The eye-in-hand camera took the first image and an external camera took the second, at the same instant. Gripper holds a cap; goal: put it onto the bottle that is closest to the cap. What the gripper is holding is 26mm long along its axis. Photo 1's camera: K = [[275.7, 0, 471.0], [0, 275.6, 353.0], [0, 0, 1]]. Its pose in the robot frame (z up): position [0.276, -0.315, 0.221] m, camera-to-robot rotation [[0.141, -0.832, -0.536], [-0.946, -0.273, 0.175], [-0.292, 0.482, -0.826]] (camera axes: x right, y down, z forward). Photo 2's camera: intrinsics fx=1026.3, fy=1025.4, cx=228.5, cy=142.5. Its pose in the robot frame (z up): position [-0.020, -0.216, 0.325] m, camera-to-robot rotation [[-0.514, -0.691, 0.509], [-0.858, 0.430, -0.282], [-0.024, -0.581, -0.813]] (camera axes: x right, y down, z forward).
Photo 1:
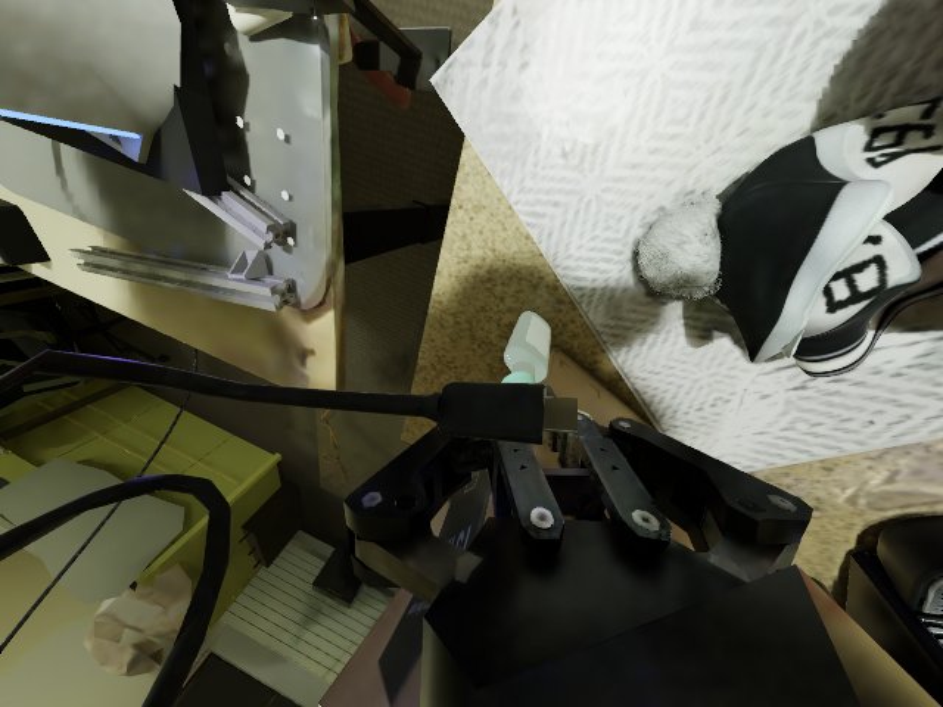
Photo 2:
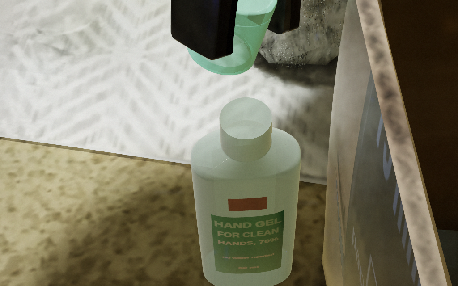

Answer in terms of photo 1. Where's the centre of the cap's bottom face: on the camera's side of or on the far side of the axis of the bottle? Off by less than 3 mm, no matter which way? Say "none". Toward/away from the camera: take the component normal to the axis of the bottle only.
camera's side
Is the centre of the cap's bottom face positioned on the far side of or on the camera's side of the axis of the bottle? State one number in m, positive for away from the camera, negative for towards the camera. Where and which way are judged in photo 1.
-0.0119
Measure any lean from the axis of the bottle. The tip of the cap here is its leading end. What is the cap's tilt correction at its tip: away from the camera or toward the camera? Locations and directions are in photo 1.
The tip needs 3° away from the camera.
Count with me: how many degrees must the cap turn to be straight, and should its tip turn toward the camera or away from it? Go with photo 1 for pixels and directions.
3 degrees, away from the camera.
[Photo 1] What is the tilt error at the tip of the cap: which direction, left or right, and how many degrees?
Left, 18°
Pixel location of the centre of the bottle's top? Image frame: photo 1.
(521, 380)
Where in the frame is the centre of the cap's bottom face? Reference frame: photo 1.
(517, 385)
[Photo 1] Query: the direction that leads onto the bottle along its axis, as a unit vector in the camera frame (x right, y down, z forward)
[0.29, -0.48, 0.83]
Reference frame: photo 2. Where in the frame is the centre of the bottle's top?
(245, 118)
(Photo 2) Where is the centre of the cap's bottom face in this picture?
(220, 51)
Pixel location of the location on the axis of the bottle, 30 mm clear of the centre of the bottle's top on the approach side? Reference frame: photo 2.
(244, 59)
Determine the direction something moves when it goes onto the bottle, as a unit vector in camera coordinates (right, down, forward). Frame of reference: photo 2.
[0.02, 0.58, 0.81]
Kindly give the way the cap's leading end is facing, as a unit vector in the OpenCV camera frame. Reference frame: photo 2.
[-0.26, 0.66, 0.71]
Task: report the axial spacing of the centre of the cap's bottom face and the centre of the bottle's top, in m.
0.0232
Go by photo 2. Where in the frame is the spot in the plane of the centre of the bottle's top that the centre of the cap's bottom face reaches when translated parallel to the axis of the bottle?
(222, 96)
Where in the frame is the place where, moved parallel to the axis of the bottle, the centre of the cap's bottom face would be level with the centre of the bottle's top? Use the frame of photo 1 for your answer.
(522, 366)
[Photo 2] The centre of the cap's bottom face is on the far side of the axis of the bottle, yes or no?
yes
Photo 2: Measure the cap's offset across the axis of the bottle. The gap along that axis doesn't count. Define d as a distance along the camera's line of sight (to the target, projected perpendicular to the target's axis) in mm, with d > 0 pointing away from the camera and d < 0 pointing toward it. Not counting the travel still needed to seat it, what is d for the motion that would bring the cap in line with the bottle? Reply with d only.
-9.5
